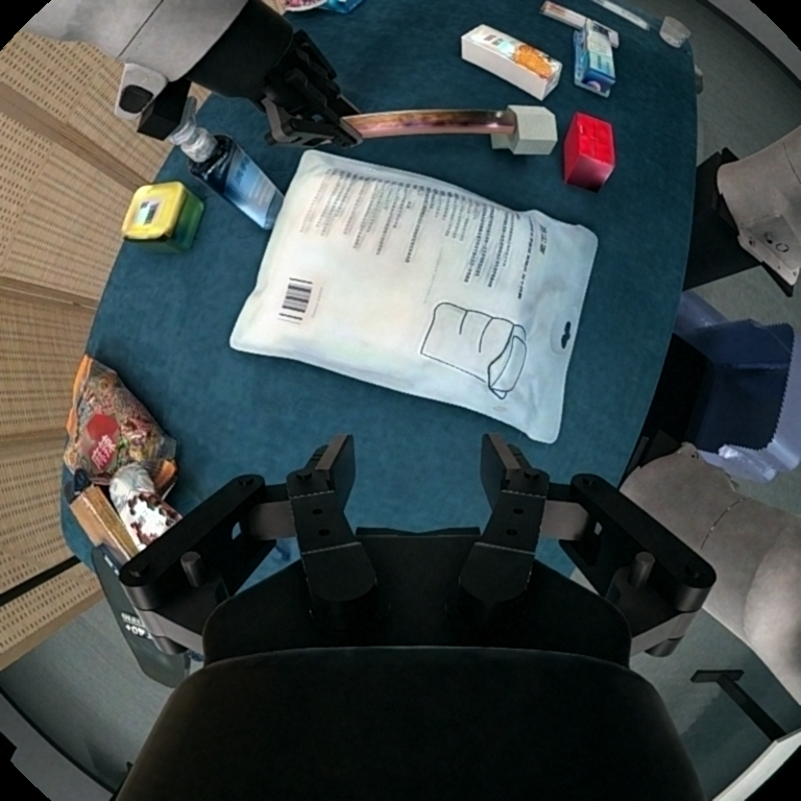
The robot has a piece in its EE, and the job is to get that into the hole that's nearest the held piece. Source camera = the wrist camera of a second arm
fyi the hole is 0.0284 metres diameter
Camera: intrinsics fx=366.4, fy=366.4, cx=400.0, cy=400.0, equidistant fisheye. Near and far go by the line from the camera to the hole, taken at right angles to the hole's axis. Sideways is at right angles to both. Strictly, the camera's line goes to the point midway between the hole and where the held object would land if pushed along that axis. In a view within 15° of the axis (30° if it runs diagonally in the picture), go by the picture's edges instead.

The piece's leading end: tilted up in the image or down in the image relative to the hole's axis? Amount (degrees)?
Down, 3 degrees
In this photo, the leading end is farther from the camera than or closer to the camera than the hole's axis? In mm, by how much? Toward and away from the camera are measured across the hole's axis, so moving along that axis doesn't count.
Hard to tell from this view: somewhere between 12 mm closer and 1 mm farther. I'd look again from closer, or from another side.
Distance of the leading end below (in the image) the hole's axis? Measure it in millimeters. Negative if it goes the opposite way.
-7
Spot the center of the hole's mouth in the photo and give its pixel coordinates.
[510, 129]
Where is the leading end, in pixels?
[511, 123]
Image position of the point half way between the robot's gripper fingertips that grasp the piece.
[349, 127]
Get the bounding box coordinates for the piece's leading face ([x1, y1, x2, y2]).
[507, 111, 515, 134]
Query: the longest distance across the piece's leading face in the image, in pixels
22 px
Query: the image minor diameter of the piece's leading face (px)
7 px
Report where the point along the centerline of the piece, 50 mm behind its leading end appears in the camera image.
[460, 121]
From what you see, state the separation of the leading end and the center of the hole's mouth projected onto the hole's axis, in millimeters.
2 mm
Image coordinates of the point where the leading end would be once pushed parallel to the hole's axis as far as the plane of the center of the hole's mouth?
[513, 123]
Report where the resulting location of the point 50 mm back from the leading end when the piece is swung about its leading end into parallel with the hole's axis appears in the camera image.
[460, 123]
